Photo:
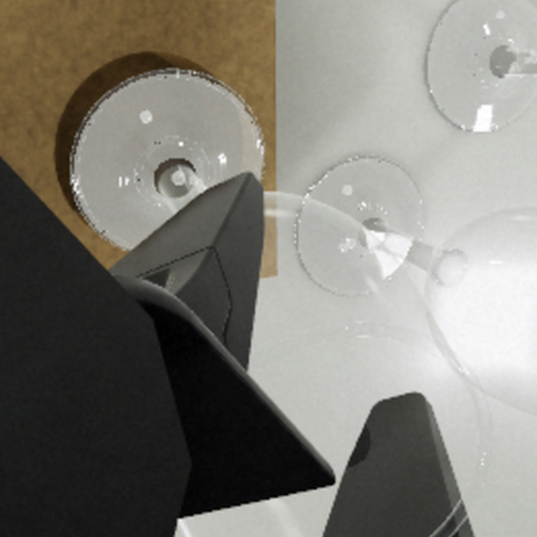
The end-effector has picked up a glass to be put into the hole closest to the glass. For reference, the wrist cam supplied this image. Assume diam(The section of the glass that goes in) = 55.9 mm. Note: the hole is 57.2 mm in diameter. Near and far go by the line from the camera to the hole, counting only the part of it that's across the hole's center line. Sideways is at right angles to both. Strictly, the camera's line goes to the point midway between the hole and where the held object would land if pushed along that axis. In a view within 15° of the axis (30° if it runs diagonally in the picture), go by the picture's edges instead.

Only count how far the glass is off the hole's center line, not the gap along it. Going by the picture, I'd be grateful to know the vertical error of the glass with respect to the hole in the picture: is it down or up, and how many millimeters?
Down, 1.2 mm
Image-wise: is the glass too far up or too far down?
Too far down
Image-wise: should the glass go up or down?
Up
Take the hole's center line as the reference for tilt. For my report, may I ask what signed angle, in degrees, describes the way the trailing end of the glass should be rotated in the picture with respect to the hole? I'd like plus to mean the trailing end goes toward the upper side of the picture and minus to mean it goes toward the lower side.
+12°
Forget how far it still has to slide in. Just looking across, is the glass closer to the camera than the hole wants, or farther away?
farther away
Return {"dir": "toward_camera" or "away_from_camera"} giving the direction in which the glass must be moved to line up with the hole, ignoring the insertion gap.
{"dir": "toward_camera"}
